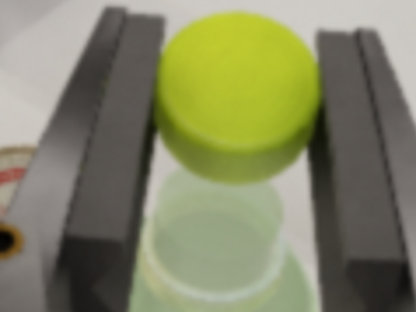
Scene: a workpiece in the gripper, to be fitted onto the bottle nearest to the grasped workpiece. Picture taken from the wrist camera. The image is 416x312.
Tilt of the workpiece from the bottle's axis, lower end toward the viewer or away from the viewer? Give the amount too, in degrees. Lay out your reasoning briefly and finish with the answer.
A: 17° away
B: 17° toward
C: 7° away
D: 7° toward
If it were straight, the workpiece would be seen about 46° from end-on
It's seen about 29° from end-on
Its upper end leans 46 - 29 = 17° toward the viewer, so its lower end points away from the viewer
Final answer: A
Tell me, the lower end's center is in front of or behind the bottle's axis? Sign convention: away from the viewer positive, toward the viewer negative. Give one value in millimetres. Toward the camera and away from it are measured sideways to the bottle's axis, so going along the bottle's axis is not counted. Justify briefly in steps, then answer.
Lower end at (234, 111), bottle at (220, 206)
Gap along the axis ≈ 18.7 mm
Pushed straight on, it lands at (223, 175)
Its miss has a component of 31.0 px away from the viewer
Scale that way ≈ 3.75 px/mm
Offset = 31.0 / 3.75 = 8.3 mm
Final answer: 8.3
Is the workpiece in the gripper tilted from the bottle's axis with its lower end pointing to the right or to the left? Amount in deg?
1° right
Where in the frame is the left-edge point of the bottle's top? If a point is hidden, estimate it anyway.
(156, 195)
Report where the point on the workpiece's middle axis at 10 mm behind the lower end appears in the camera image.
(238, 84)
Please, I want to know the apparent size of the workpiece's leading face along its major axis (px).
160
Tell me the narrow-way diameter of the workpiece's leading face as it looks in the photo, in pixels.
140
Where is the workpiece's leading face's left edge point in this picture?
(155, 98)
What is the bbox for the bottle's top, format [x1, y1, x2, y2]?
[156, 159, 283, 258]
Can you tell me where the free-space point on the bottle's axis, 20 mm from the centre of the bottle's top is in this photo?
(232, 137)
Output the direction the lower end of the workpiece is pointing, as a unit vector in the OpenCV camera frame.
[-0.06, 0.50, 0.86]
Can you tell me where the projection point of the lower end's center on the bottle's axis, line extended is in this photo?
(231, 142)
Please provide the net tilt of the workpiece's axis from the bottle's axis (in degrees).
17
